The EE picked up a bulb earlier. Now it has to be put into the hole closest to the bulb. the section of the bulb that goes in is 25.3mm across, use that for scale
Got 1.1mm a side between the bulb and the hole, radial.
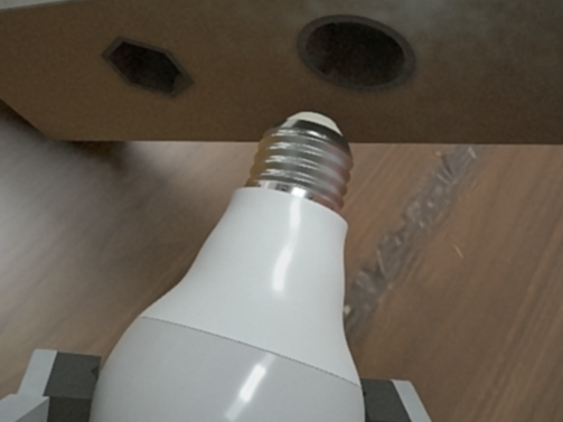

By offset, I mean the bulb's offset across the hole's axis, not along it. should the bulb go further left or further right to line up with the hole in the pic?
further right
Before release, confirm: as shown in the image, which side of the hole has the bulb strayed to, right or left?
Left
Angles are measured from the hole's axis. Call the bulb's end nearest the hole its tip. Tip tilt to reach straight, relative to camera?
6° away from the camera.
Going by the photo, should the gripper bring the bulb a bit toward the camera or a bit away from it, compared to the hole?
A bit toward the camera, 6.7 mm.
